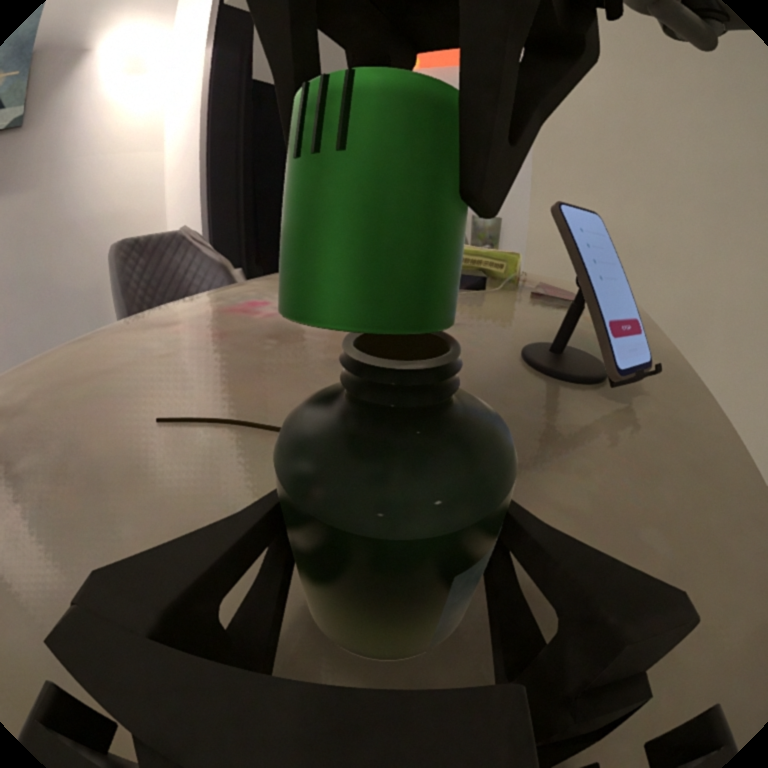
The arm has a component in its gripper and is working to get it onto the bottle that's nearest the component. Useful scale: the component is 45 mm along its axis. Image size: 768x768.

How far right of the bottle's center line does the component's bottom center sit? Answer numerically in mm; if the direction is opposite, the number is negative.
-7.6
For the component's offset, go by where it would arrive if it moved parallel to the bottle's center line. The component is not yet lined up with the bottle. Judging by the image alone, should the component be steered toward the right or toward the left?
Toward the right
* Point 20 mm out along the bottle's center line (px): (406, 243)
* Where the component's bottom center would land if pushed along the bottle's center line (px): (366, 336)
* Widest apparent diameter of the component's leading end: 176 px
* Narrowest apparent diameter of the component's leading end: 33 px
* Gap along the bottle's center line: 5.0 mm
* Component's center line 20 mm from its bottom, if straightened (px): (367, 217)
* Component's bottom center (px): (366, 313)
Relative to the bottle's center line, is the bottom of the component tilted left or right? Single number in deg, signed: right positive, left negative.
-3
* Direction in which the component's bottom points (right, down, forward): [-0.09, 0.93, 0.37]
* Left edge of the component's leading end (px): (281, 308)
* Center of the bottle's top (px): (402, 339)
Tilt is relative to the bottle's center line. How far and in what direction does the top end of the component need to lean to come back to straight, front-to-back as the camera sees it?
6° toward the camera
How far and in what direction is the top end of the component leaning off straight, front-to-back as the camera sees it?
6° away from the camera
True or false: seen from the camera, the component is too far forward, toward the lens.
False
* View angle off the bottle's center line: 70°
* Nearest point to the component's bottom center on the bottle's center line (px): (403, 316)
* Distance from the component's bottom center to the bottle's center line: 7.7 mm
